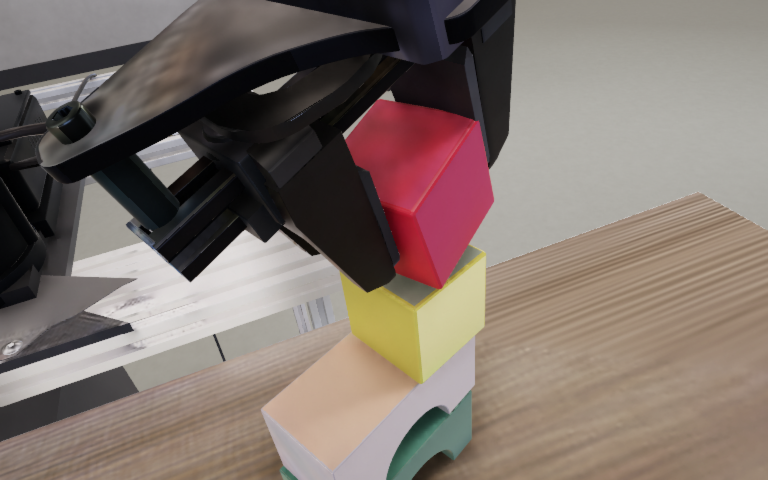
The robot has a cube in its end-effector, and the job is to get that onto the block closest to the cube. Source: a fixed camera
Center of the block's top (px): (410, 256)
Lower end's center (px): (422, 229)
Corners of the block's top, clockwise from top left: (335, 261), (408, 212), (488, 250), (414, 311)
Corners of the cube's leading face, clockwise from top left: (407, 177), (496, 201), (441, 292), (351, 257)
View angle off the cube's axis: 40.1°
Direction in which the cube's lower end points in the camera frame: [0.28, 0.59, 0.76]
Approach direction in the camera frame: [0.10, 0.79, 0.61]
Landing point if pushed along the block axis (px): (424, 249)

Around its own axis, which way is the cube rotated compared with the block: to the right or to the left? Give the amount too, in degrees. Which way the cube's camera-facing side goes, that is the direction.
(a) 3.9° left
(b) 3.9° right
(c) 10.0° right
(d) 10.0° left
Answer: c

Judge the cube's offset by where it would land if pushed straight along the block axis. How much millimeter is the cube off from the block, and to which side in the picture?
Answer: 4 mm to the right

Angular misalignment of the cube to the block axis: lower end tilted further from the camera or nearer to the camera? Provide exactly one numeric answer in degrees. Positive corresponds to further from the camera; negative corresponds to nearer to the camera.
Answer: +14.2

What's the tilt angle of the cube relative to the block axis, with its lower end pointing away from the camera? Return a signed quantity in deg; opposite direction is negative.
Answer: +14.2

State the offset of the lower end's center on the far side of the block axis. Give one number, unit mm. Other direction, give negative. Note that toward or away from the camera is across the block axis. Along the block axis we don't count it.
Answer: +3

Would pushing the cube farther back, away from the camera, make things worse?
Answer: Yes

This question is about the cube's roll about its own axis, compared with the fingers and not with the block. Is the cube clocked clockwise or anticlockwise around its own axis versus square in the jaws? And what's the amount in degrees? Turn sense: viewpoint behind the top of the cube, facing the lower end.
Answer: Anticlockwise, 8.5°
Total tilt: 17.8°
